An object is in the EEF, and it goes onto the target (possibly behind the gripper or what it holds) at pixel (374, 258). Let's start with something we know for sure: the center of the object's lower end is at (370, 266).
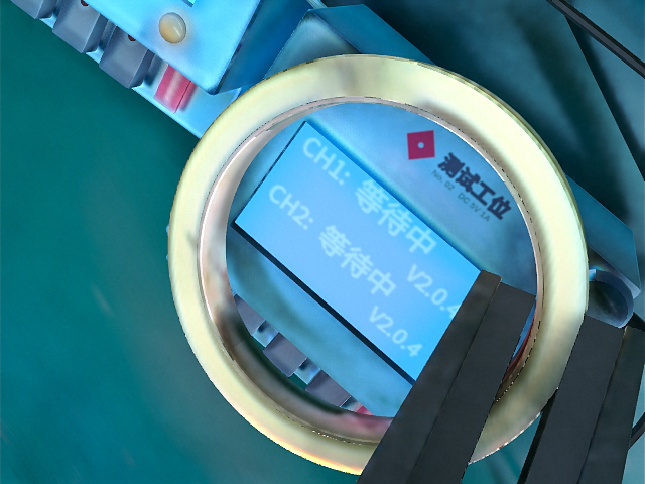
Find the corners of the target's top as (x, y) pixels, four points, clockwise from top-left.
(307, 7), (644, 294), (431, 468), (162, 230)
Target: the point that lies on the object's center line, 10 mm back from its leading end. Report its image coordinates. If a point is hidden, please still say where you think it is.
(357, 277)
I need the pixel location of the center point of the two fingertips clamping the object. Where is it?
(547, 336)
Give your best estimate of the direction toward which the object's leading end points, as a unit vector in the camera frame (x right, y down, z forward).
[0.34, -0.22, 0.91]
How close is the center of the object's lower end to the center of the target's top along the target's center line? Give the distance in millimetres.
14.3 mm
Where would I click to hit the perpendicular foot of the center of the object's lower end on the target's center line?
(358, 279)
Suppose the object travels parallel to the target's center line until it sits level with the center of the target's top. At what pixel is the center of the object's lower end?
(386, 245)
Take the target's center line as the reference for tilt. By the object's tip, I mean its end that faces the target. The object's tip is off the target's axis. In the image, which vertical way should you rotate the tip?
Up
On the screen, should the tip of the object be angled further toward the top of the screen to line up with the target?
Yes
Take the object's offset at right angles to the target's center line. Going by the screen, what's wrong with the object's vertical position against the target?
It's high
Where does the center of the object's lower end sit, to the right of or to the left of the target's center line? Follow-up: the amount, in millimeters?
2.9 mm right
